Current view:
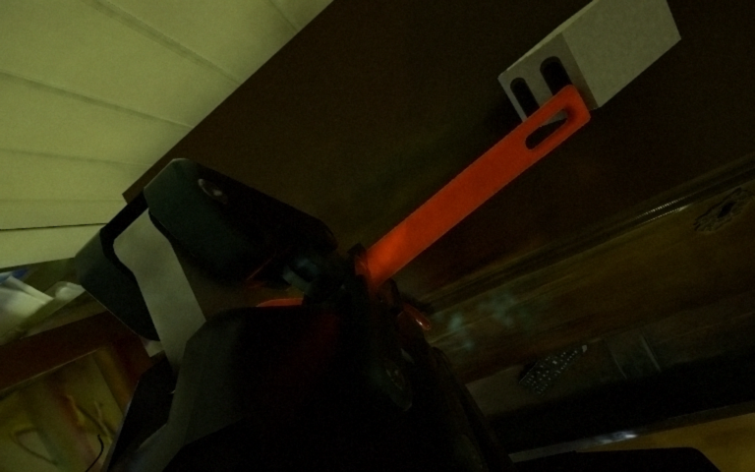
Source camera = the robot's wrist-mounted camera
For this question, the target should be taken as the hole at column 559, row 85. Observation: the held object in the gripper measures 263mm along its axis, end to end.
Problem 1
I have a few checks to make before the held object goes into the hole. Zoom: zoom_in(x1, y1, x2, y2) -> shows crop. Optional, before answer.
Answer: zoom_in(450, 50, 660, 260)
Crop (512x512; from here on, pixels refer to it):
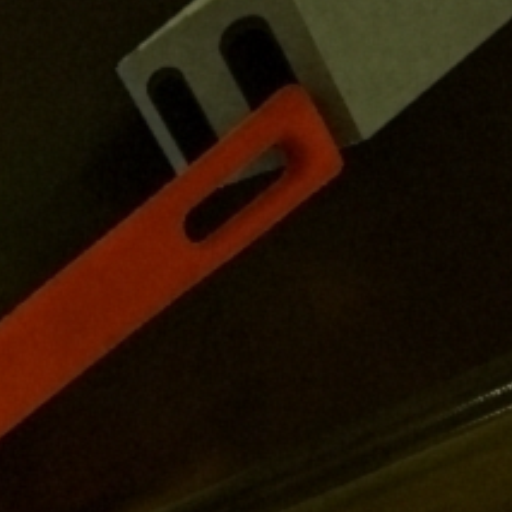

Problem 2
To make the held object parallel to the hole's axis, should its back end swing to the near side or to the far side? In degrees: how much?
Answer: Near side, 7°

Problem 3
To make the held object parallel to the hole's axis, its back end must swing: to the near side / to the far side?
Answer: Near side

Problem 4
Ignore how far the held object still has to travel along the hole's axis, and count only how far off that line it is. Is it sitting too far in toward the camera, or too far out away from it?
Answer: Too far in toward the camera

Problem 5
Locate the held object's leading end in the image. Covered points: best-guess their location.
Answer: (318, 124)

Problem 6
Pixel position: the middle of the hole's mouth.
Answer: (267, 85)

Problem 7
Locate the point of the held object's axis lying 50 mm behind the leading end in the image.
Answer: (118, 288)

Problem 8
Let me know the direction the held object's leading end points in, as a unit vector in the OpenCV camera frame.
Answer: [0.76, -0.64, -0.11]

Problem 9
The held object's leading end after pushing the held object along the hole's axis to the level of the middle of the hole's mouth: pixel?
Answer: (332, 113)

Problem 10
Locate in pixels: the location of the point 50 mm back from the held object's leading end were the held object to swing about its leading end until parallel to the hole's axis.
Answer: (132, 281)
